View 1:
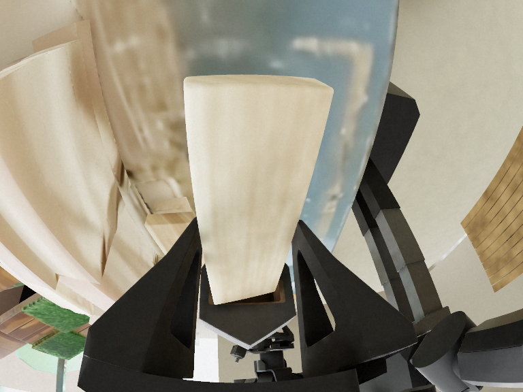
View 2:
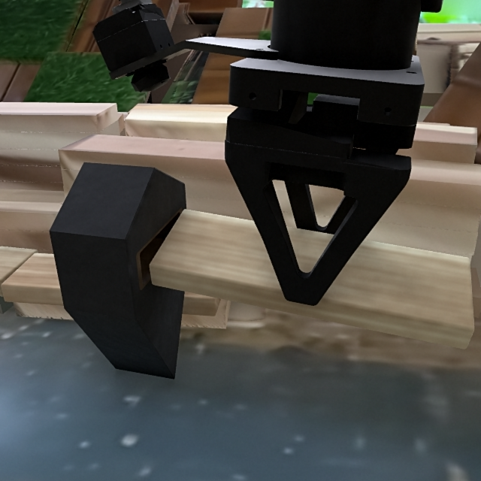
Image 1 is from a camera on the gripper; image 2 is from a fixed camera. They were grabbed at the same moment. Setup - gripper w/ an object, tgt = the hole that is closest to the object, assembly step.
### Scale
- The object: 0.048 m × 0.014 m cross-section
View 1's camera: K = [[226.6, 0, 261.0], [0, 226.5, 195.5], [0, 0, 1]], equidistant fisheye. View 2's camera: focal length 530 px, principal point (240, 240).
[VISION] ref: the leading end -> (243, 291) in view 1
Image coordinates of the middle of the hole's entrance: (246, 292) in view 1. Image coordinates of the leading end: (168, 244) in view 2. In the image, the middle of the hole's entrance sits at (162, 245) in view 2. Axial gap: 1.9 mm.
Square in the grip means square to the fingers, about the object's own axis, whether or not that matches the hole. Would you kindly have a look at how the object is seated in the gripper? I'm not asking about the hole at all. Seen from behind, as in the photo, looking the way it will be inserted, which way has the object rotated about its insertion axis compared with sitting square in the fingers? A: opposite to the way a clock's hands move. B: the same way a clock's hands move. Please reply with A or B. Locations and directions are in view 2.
A
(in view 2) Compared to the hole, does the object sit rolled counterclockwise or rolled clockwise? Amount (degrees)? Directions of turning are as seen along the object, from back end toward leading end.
Counterclockwise, 13°
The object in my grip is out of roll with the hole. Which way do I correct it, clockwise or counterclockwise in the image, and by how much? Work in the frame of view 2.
Clockwise, by 13°.
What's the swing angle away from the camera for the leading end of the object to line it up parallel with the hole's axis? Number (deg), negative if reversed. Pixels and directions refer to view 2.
2
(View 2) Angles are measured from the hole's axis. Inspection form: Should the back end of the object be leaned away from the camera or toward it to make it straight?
The back end should be leaned 2° toward the camera.
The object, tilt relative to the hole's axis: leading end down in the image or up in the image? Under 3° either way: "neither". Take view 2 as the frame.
Up
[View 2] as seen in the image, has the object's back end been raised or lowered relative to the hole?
it's been lowered.
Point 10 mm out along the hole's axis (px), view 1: (247, 288)
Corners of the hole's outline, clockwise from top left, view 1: (213, 282), (278, 280), (280, 301), (213, 303)
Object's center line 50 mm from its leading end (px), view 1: (245, 256)
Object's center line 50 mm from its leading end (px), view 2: (261, 262)
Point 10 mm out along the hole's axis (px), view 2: (180, 248)
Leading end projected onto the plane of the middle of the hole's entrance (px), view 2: (164, 244)
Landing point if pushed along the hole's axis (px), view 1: (243, 291)
